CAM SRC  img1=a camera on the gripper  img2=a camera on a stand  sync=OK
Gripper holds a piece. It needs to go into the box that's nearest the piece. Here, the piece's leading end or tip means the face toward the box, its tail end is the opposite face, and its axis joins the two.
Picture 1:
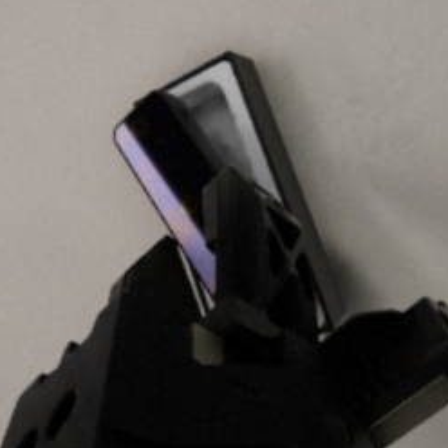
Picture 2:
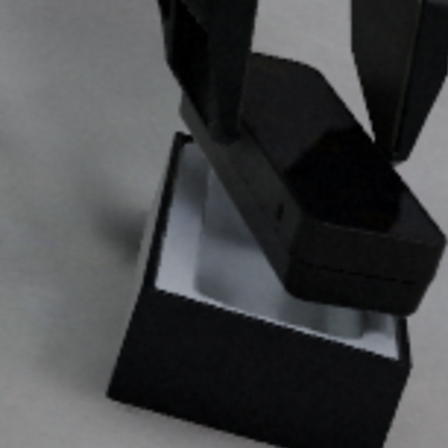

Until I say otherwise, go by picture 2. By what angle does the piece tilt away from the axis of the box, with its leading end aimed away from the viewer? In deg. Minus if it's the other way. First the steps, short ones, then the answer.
Leading end at (288, 210)
10 mm back along its center line: (304, 162)
If it were straight, that would be at (305, 161)
The difference has a component of 0.9 px toward the viewer
At about 1.34 px/mm, that's 0.9 / 1.34 = 0.7 mm
Its tail end leans asin(0.7 / 10) = 4° that way, so its leading end points away from the viewer
=> +4

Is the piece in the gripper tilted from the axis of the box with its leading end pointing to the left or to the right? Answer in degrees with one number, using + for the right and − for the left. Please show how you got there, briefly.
Leading end at (288, 210)
10 mm back along its center line: (304, 162)
If it were straight, that would be at (305, 161)
The difference has a component of 0.7 px to the left
At about 5.51 px/mm, that's 0.7 / 5.51 = 0.1 mm
Its tail end leans asin(0.1 / 10) = 1° that way, so its leading end points to the right
=> +1

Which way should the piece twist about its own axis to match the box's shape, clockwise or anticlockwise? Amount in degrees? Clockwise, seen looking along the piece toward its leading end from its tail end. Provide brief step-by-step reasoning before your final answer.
Across its leading end, its midline runs from (225, 199) to (350, 222)
Matched to the box, that would run from (223, 191) to (353, 229)
So it's rolled about 18° anticlockwise
=> clockwise, 18°

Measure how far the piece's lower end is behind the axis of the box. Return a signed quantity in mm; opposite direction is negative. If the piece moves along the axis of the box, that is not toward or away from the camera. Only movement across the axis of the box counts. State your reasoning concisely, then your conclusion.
Picture 2: leading end at (288, 210), box at (283, 236)
Picture 1: leading end at (219, 207), box at (224, 206)
Let g be the gap along the axis, d the offset away from picture 2's camera, and s the offset to the right in picture 2
s ≈ -0.5 mm
In picture 2 it looks 4.9 mm out along the axis: 0.96 g + 0.28 d = 4.9
In picture 1 it looks -0.4 mm across the axis (down is positive): 1.0 d + 0.02 s = -0.4
Solving: g = 5.2 mm, d = -0.4 mm
=> -0.4
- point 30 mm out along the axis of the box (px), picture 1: (182, 217)
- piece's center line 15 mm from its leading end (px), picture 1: (198, 209)
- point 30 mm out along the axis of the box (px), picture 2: (333, 88)
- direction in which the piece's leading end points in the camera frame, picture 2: [-0.35, 0.89, 0.30]
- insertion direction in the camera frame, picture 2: [-0.35, 0.91, 0.23]
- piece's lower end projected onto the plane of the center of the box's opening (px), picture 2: (280, 236)
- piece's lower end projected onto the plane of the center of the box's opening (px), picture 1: (225, 205)

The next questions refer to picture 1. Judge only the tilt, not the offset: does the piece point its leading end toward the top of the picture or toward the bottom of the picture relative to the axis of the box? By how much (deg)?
down, 4°

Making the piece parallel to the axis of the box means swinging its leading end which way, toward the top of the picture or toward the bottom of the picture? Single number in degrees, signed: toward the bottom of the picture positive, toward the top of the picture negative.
-4
